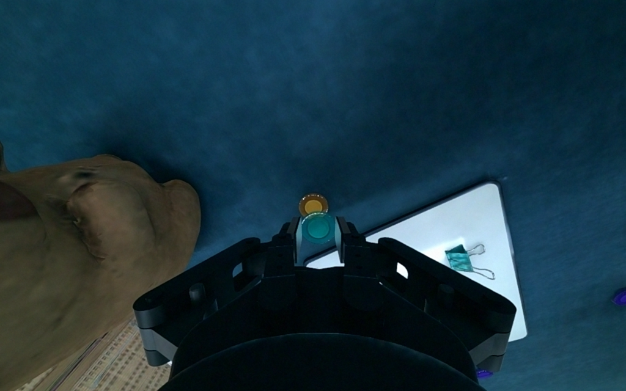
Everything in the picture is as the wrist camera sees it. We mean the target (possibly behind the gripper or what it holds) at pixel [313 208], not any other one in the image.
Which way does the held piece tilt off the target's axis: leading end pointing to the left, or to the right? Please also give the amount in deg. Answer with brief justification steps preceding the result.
Leading end at [318, 225]
10 mm back along its center line: [318, 231]
If it were straight, that would be at [318, 232]
The difference has a component of 0.0 px to the left
At about 1.2 px/mm, that's 0.0 / 1.2 = 0.0 mm
Its tail end leans asin(0.0 / 10) = 0° that way
Final answer: 0°
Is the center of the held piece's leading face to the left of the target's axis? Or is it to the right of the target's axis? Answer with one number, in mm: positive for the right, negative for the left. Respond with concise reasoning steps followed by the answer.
Leading end at [318, 225], target at [313, 208]
Gap along the axis ≈ 32.0 mm
Pushed straight on, it lands at [317, 208]
Its miss has a component of 4.3 px to the right
Scale that way ≈ 0.96 px/mm
Offset = 4.3 / 0.96 = 4.5 mm
Final answer: 4.5
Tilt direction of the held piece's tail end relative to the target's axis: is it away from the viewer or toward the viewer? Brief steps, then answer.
If it were straight, the held piece would be seen about 34° from end-on
It's seen about 28° from end-on
Its tail end leans 34 - 28 = 6° toward the viewer, so its leading end points away from the viewer
Final answer: Toward
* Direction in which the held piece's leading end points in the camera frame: [0.02, -0.32, 0.95]
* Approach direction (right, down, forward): [0.01, -0.42, 0.91]
